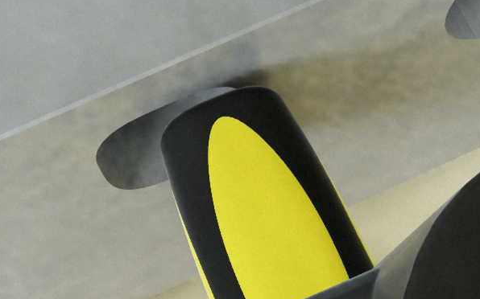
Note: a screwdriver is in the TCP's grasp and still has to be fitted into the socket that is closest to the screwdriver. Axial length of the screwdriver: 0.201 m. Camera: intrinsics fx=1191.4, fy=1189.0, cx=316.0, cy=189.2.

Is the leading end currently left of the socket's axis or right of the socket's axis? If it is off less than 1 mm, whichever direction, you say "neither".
right

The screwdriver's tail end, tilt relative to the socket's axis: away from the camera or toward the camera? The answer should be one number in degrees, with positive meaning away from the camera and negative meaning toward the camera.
-4

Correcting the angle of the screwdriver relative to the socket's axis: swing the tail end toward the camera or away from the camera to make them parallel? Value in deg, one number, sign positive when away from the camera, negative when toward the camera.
+4

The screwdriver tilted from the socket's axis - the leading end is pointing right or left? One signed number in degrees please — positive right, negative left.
+1

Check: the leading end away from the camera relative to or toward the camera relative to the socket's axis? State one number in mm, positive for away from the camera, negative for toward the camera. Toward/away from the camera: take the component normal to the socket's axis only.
-4

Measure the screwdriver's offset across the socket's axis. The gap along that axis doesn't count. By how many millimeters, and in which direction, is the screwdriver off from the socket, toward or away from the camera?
4 mm toward the camera

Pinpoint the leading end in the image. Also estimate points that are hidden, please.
(218, 119)

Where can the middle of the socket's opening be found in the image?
(176, 140)

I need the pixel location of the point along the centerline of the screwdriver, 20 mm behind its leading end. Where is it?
(261, 216)

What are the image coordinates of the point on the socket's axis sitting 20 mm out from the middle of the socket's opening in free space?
(221, 237)

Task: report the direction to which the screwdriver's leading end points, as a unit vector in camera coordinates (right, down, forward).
[-0.39, -0.82, 0.41]

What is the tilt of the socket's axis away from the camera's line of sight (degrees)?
65

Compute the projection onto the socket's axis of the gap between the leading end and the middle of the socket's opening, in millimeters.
2

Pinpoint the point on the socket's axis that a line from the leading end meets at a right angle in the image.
(180, 148)

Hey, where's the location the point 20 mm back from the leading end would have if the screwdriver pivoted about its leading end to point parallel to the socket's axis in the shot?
(265, 217)

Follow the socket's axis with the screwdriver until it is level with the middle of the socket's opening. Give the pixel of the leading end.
(214, 111)
